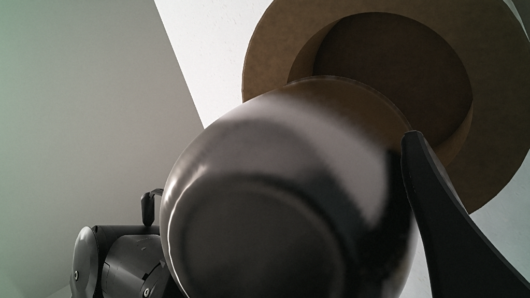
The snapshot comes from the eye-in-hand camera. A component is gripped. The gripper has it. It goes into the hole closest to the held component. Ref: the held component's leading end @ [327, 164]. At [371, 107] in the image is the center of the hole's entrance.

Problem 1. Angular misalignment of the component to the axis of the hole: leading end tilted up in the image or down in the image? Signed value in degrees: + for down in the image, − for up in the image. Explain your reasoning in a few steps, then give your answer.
Leading end at [327, 164]
50 mm back along its center line: [286, 223]
If it were straight, that would be at [278, 232]
The difference has a component of 10.0 px up in the image
At about 2.85 px/mm, that's 10.0 / 2.85 = 3.5 mm
Its tail end leans asin(3.5 / 50) = 4° that way, so its leading end points down in the image
Answer: 4
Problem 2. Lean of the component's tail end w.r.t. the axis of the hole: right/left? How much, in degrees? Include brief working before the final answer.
Leading end at [327, 164]
50 mm back along its center line: [286, 223]
If it were straight, that would be at [278, 232]
The difference has a component of 7.3 px right
At about 3.23 px/mm, that's 7.3 / 3.23 = 2.3 mm
Its tail end leans asin(2.3 / 50) = 3° that way, so its leading end points left
Answer: right, 3°
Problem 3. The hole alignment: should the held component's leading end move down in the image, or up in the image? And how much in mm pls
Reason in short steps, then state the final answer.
Leading end at [327, 164], hole at [371, 107]
Gap along the axis ≈ 23.7 mm
Pushed straight in, it lands at [343, 142]
Its miss has a component of 38.7 px down in the image
Scale that way ≈ 2.24 px/mm
Offset = 38.7 / 2.24 = 17.3 mm
Answer: up, 17.3 mm
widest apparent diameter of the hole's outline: 189 px
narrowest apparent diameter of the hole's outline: 177 px
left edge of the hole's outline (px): [285, 96]
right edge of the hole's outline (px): [471, 120]
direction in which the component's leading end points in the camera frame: [0.36, -0.32, 0.88]
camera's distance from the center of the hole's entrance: 19.6 cm
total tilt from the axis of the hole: 5°
